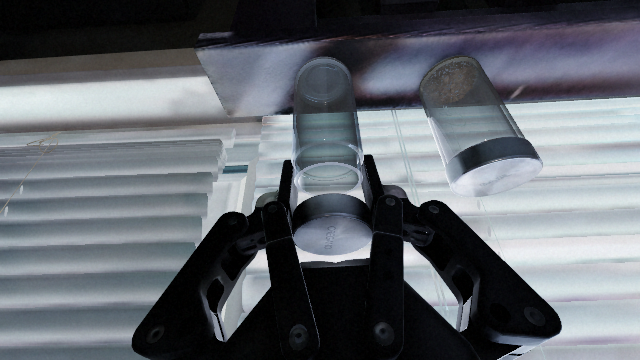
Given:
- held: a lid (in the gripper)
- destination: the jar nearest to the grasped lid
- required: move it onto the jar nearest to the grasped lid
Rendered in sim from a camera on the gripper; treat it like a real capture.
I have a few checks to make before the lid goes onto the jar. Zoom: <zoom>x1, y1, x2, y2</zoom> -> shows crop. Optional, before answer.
<zoom>260, 130, 400, 270</zoom>
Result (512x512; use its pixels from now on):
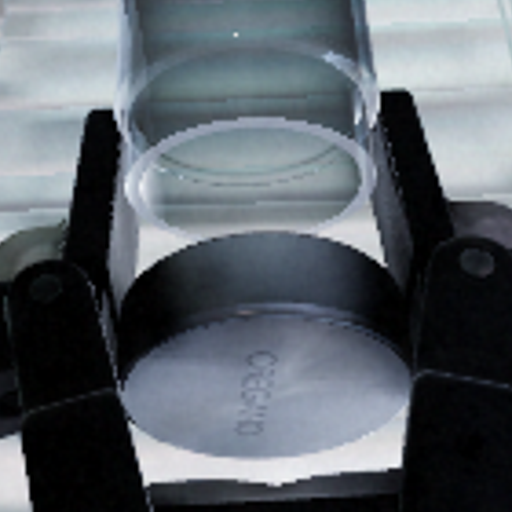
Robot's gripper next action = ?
Swing the lid's rear end 11° further from the camera, pivoting on its leading end. Move the lid 12.7 mm nearer to the camera. Then guide it straight on.
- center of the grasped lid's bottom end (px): (261,318)
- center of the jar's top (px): (250,190)
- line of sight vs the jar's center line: 60°
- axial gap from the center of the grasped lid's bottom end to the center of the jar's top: 16.0 mm
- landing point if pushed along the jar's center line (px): (256,228)
